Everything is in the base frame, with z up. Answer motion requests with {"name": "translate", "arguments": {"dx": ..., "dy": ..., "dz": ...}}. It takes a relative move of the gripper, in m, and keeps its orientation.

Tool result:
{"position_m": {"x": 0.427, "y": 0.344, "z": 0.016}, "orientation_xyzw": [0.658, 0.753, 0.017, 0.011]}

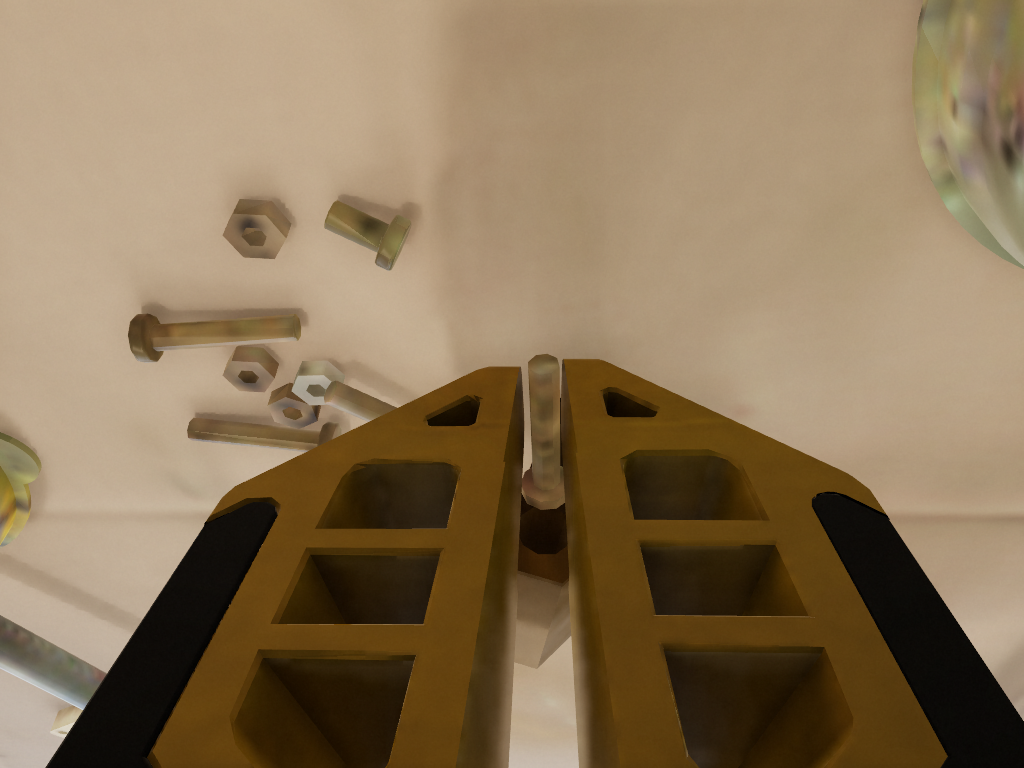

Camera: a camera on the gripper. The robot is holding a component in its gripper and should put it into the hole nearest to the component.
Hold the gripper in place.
{"name": "translate", "arguments": {"dx": 0.000, "dy": 0.000, "dz": 0.000}}
